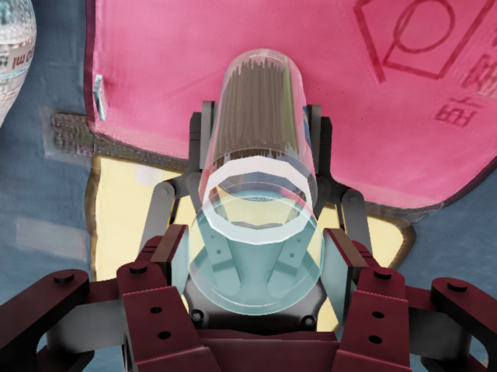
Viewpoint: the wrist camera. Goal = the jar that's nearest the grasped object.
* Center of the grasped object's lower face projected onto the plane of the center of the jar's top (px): x=256, y=217
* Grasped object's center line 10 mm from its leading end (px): x=255, y=255
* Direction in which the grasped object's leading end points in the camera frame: [-0.01, -0.32, 0.95]
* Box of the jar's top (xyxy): [202, 169, 311, 244]
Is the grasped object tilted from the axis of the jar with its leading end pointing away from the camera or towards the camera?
Away
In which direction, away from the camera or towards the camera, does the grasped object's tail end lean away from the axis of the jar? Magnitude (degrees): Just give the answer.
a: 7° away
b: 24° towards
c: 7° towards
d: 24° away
b
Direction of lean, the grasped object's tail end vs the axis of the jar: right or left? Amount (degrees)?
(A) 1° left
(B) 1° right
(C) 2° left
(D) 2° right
D
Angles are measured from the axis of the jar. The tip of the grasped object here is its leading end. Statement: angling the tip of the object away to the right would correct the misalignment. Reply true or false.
true
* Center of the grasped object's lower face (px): x=254, y=243
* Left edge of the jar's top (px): x=202, y=208
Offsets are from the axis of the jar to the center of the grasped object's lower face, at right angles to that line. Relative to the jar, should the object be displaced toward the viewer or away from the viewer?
Toward the viewer
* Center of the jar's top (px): x=256, y=210
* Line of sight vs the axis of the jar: 47°
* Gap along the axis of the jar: 15 mm
